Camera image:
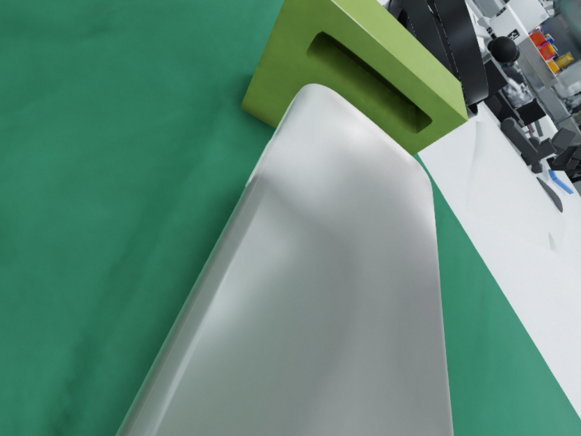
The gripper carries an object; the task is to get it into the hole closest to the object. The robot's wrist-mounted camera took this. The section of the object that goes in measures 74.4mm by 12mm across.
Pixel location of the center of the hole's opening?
[375, 90]
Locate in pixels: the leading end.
[371, 134]
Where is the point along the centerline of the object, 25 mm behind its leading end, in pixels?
[367, 173]
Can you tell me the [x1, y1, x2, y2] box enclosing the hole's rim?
[308, 35, 429, 132]
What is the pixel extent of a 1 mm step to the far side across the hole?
1.7
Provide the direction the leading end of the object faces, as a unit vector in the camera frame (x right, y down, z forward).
[0.15, -0.78, 0.61]
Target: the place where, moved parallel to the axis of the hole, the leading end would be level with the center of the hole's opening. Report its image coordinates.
[375, 87]
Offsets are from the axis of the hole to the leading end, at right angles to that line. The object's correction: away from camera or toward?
Away from the camera.
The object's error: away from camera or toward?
Toward the camera.
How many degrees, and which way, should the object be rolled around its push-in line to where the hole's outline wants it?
2° counterclockwise.
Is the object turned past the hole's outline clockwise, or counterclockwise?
clockwise
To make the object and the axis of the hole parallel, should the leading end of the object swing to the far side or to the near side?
Near side
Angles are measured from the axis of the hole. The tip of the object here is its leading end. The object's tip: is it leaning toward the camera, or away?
away
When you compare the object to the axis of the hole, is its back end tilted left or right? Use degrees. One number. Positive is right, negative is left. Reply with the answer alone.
-1
